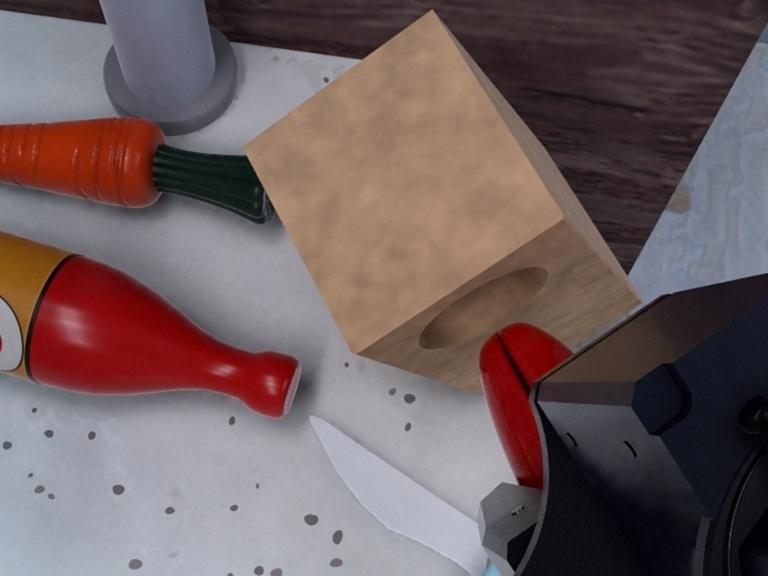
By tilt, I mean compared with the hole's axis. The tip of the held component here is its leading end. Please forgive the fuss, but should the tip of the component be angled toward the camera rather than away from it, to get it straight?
No
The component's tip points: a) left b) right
a
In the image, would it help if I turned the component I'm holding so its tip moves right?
Yes
